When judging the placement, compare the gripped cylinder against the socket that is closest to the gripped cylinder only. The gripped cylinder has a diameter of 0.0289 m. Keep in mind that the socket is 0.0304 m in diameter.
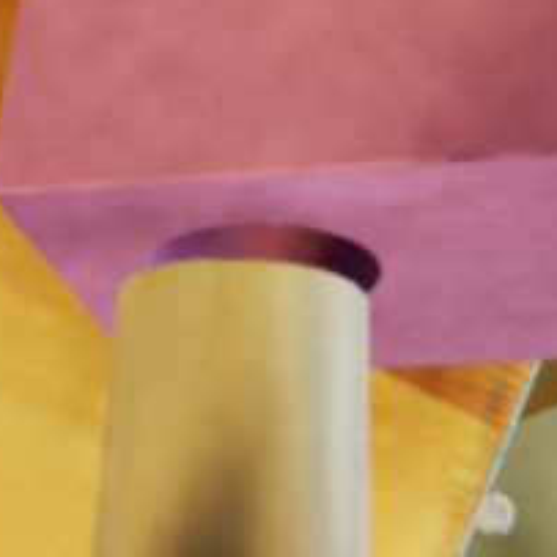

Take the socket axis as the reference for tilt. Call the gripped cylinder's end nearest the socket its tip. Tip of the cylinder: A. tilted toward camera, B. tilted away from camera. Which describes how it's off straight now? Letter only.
A
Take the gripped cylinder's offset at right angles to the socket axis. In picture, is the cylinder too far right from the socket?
No
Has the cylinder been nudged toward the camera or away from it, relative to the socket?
Toward it
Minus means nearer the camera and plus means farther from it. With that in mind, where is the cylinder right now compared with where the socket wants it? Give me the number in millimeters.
-18.1 mm
